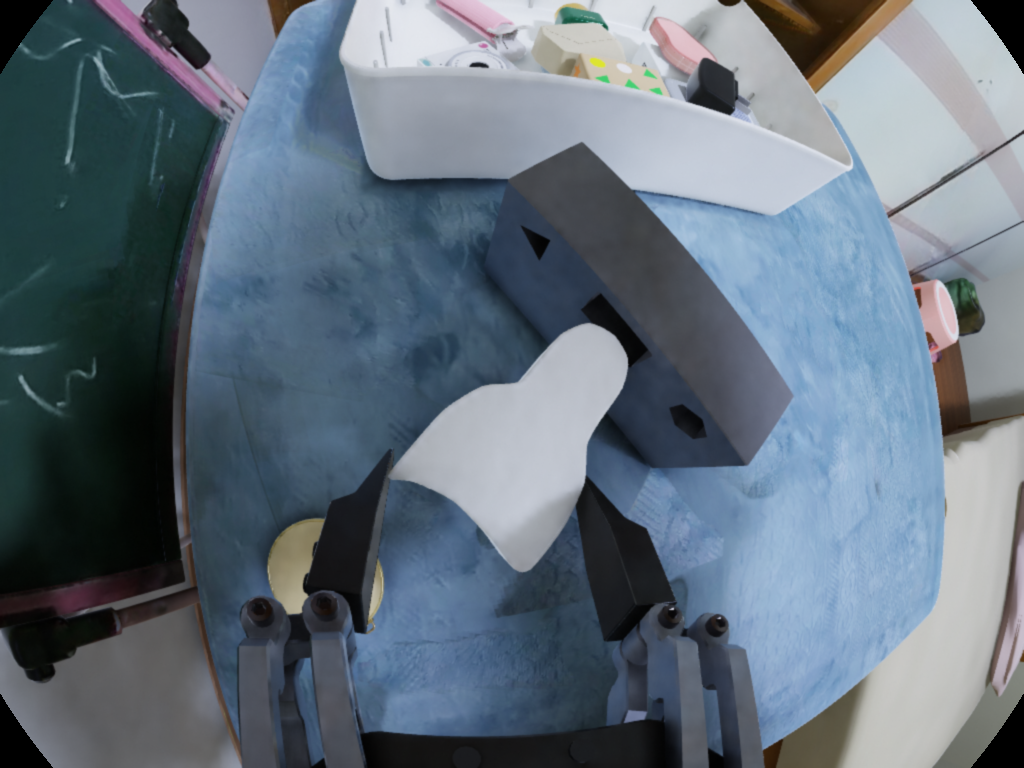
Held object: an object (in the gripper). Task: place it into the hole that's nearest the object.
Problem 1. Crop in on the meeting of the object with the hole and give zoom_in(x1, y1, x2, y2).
zoom_in(370, 260, 750, 640)
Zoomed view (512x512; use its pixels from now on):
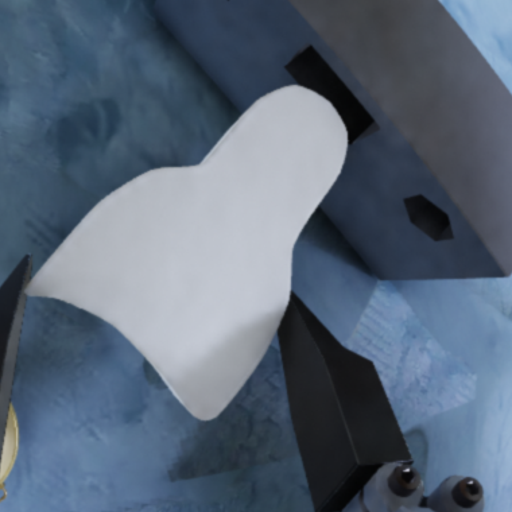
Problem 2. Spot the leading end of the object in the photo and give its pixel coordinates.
(315, 109)
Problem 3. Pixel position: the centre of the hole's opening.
(330, 95)
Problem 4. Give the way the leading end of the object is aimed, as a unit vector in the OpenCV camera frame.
[0.63, -0.72, 0.30]
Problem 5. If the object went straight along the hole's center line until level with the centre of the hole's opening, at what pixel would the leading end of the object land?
(331, 96)
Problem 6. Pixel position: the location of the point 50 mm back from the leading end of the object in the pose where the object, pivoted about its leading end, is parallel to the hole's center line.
(182, 226)
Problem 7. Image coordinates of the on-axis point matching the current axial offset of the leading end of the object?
(315, 109)
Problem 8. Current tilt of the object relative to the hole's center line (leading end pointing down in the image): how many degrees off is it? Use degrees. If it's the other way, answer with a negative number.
-8.4
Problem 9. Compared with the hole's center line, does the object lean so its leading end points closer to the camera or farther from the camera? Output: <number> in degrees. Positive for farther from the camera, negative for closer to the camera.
1.8
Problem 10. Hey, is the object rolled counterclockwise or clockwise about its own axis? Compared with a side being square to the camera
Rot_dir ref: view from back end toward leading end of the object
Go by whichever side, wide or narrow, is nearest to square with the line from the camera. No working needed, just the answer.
clockwise
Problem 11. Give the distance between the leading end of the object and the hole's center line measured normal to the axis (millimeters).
0 mm
